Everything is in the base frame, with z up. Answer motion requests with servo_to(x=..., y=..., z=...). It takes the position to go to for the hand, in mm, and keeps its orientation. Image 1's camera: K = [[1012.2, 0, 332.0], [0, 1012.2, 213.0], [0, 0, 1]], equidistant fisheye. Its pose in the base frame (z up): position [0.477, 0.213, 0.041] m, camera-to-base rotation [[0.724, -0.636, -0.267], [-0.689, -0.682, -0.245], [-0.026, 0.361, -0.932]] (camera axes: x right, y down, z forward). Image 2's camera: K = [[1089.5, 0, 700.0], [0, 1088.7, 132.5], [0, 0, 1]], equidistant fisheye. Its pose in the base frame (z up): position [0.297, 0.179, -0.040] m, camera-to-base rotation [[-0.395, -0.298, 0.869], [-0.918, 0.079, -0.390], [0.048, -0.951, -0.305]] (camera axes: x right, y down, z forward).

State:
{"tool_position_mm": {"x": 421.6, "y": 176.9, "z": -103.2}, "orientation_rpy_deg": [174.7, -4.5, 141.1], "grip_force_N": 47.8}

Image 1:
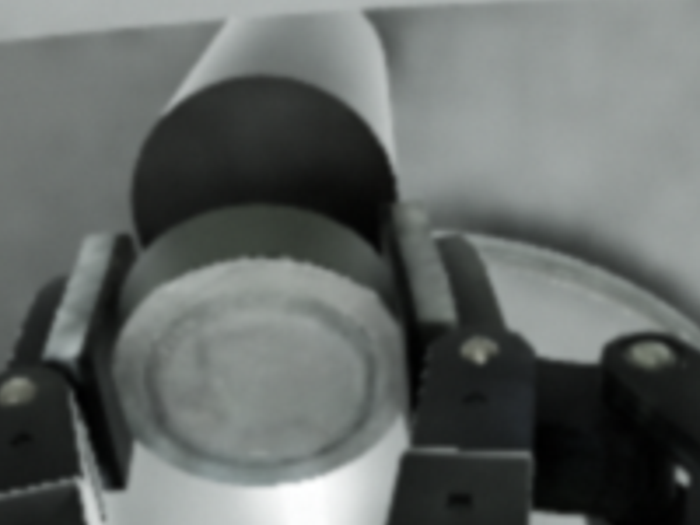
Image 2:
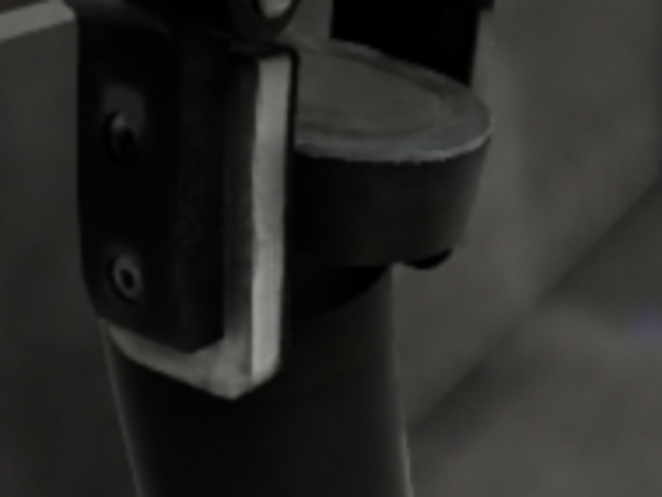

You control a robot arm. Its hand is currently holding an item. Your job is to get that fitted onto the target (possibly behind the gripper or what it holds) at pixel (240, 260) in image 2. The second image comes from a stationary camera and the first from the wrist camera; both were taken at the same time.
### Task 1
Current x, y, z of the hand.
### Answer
{"x": 421.6, "y": 176.9, "z": -103.2}

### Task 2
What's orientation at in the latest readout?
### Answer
[174.7, -4.5, 141.1]
